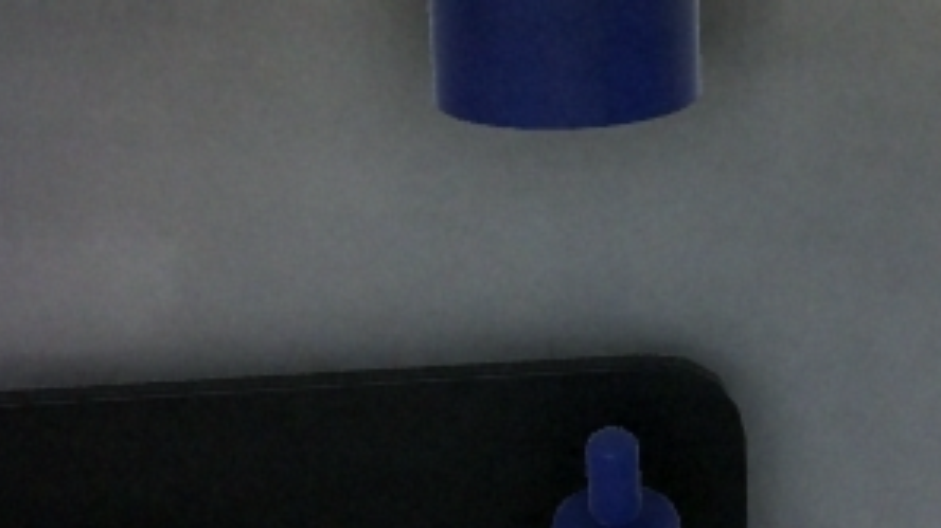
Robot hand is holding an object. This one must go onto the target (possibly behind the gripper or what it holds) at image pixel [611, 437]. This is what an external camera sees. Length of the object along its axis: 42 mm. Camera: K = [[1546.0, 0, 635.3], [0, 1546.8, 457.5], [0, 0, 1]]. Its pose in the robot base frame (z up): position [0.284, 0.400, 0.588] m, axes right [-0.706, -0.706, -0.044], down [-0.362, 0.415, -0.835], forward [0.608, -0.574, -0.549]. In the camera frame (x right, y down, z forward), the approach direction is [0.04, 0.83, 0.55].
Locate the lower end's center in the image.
(567, 93)
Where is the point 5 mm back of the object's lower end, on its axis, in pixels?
(564, 22)
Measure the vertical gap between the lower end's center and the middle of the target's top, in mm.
31 mm
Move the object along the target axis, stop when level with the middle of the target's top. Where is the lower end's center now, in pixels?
(593, 454)
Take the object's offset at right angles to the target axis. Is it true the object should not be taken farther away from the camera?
No
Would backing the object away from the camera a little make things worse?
No
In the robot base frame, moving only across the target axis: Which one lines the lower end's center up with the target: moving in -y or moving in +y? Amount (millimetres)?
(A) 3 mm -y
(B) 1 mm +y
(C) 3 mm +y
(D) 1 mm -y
A
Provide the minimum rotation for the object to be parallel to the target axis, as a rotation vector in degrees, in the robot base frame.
[-5, -3, 0]
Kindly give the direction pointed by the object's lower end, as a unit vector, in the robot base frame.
[-0.06, 0.09, -0.99]
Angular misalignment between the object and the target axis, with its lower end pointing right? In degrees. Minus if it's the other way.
-1
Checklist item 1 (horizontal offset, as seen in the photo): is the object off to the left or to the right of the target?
Left
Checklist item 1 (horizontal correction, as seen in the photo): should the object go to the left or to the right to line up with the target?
Right
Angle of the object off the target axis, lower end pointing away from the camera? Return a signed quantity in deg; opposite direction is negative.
-6
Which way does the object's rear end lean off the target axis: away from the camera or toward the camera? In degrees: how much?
Away, 6°
